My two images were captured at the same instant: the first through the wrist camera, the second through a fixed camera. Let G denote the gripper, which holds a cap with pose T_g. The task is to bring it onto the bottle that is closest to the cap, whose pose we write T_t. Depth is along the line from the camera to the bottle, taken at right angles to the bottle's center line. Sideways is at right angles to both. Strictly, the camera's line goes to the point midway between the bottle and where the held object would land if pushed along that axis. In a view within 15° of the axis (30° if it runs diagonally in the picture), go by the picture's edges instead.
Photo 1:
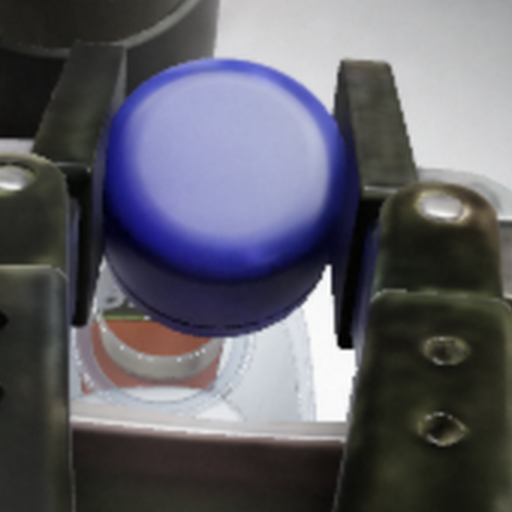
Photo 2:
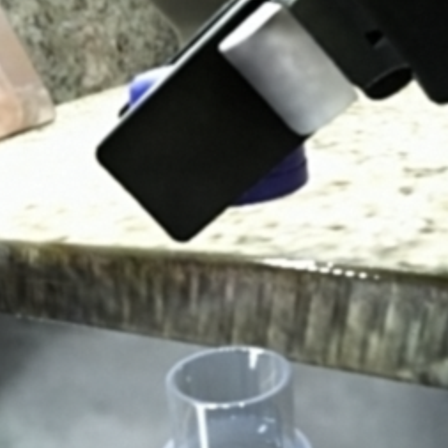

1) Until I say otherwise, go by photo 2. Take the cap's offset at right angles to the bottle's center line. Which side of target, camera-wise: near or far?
Far.

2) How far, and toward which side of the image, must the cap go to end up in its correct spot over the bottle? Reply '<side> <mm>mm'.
left 4mm

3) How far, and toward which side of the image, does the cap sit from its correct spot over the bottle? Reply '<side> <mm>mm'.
right 4mm
